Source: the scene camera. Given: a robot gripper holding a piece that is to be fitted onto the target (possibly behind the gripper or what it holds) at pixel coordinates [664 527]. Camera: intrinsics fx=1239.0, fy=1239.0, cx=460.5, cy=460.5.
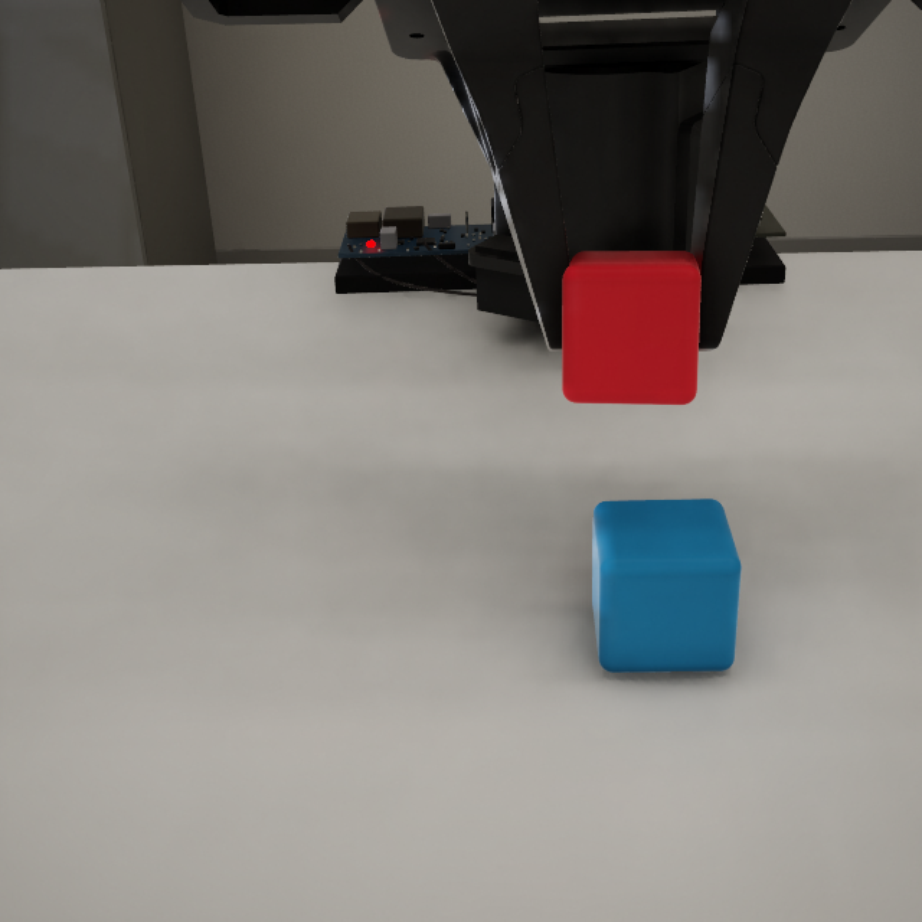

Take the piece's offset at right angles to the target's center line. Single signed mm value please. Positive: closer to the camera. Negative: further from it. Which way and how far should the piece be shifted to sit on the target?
12.9

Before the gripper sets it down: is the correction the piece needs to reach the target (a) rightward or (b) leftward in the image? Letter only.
a

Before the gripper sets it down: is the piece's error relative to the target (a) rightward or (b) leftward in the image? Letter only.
b

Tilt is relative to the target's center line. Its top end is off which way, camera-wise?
Away from the camera.
